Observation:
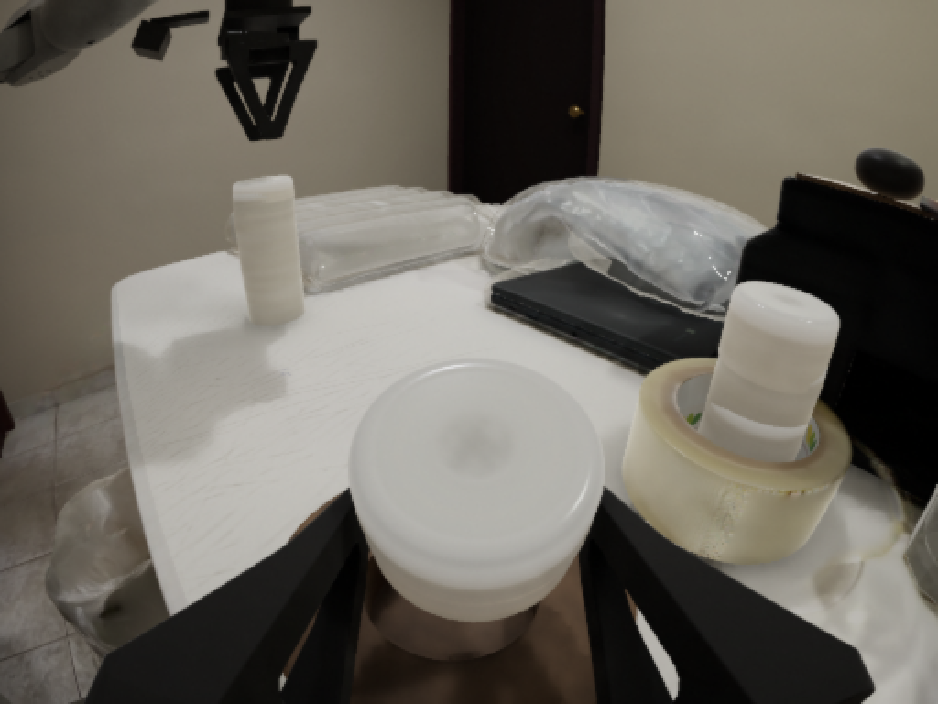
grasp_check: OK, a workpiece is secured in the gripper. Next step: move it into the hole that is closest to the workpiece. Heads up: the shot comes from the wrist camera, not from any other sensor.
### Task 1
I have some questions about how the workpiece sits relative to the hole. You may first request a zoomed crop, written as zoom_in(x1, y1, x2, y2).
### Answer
zoom_in(180, 254, 630, 704)
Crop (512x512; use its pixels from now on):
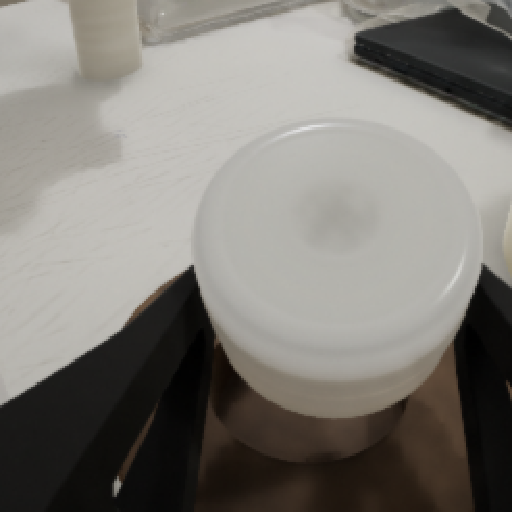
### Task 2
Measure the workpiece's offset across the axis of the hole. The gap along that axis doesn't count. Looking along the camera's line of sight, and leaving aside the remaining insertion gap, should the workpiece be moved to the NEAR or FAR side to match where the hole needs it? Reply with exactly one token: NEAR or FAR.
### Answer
FAR
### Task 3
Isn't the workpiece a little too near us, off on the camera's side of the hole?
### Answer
Yes
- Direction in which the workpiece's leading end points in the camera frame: [-0.01, 0.71, 0.70]
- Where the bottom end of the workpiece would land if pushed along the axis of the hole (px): (331,385)
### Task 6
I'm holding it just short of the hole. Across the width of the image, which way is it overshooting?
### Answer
To the right.
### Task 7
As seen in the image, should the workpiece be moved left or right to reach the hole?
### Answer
Left
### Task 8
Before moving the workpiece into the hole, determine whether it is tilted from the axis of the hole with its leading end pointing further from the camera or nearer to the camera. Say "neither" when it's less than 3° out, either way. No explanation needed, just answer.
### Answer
Further
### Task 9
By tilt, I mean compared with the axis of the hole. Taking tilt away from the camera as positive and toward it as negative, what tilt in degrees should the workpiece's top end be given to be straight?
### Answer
+17.6°
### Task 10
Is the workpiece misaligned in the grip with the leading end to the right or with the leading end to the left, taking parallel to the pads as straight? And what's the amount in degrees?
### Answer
Left, 0.1°
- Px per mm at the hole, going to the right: 3.7
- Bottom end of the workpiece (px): (334,302)
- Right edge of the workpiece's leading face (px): (452,300)
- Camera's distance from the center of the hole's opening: 15.2 cm
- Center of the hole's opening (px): (308,373)
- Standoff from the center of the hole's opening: 33.3 mm
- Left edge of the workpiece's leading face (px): (216,299)
